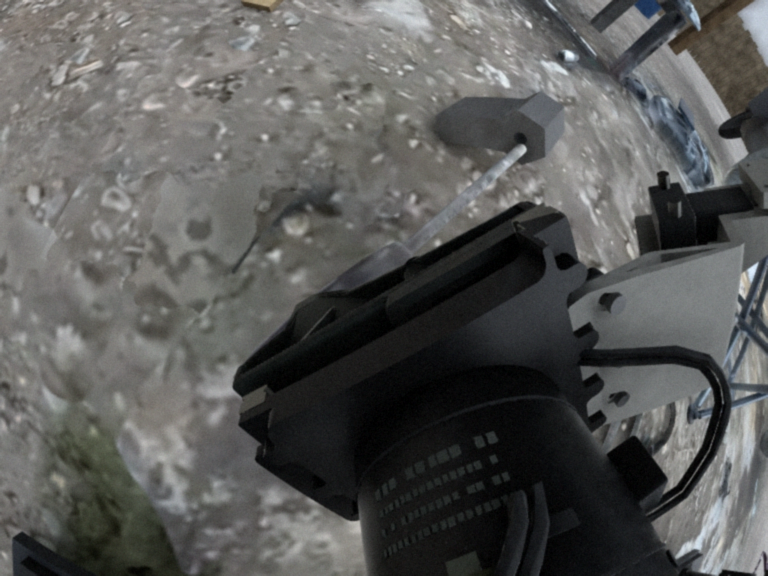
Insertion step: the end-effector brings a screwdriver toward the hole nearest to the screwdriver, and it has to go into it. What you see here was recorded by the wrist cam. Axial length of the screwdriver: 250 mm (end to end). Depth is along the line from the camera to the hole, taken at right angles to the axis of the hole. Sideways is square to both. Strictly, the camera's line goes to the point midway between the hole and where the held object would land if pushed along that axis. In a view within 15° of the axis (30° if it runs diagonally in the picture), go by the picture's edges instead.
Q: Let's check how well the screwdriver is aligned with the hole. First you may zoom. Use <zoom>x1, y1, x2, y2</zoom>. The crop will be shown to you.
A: <zoom>480, 90, 580, 190</zoom>
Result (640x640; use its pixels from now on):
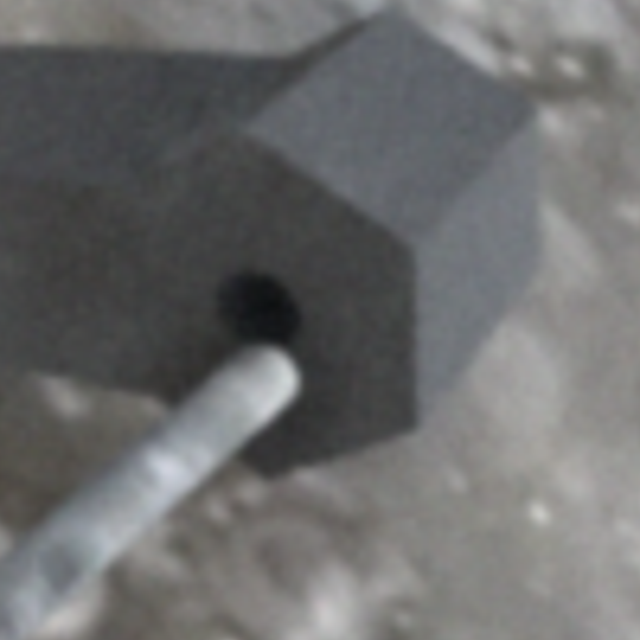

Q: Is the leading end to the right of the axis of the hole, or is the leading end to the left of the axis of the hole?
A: right

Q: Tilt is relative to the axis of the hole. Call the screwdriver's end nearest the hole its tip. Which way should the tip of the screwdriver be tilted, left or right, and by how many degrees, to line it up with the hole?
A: Left, 4 degrees

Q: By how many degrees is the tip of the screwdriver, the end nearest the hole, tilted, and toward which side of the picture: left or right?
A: 4° to the right

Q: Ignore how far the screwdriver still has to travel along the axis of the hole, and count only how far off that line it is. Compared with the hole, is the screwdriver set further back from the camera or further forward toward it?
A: Further back

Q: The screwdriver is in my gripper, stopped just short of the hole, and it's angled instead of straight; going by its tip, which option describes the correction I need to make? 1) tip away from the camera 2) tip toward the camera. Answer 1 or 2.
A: 1

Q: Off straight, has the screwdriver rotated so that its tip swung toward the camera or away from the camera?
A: Toward the camera
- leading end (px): (268, 374)
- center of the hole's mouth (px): (257, 311)
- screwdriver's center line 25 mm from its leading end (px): (166, 460)
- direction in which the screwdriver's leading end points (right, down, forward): [0.70, -0.64, 0.32]
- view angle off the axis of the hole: 32°
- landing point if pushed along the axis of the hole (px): (280, 360)
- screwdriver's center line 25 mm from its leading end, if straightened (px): (190, 459)
